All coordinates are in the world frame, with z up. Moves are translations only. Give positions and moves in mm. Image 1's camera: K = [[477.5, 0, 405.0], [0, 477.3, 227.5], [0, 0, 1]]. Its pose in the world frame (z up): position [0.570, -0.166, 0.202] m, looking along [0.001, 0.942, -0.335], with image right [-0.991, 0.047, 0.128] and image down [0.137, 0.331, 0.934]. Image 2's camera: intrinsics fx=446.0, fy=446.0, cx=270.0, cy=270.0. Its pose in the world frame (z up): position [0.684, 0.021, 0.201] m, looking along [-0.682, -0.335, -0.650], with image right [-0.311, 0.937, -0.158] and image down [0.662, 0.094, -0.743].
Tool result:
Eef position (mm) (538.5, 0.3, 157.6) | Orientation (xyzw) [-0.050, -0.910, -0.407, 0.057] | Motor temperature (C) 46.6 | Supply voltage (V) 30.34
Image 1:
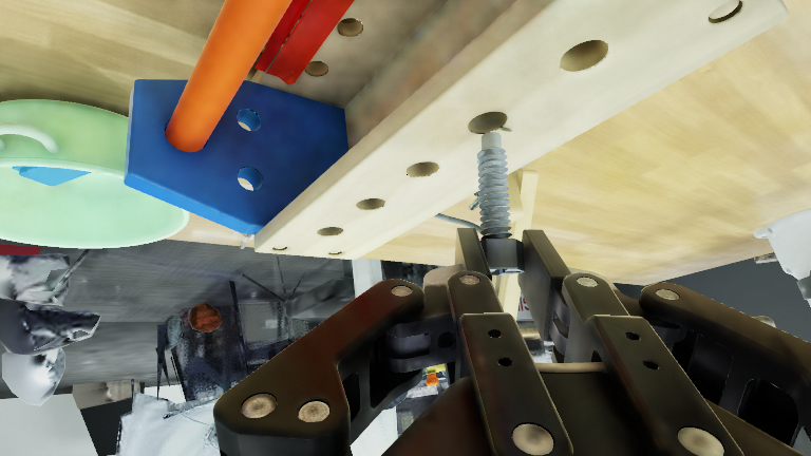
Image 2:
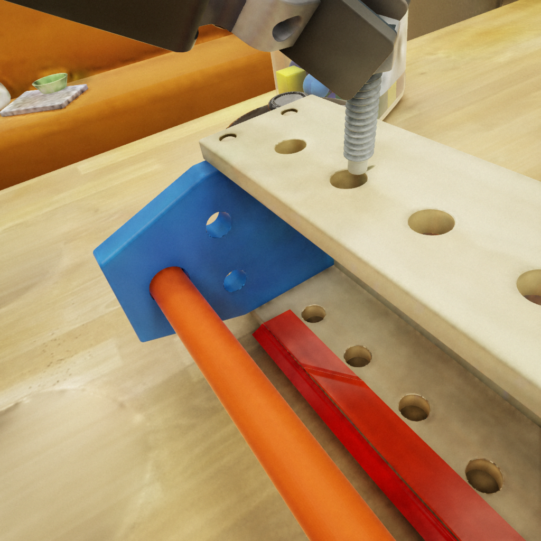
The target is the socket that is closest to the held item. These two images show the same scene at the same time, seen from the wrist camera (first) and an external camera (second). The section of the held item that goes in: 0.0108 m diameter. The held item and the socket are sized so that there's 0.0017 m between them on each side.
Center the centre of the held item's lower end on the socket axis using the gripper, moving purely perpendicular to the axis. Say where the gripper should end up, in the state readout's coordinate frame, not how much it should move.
(539.3, -3.0, 157.6)
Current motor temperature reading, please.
46.6 C
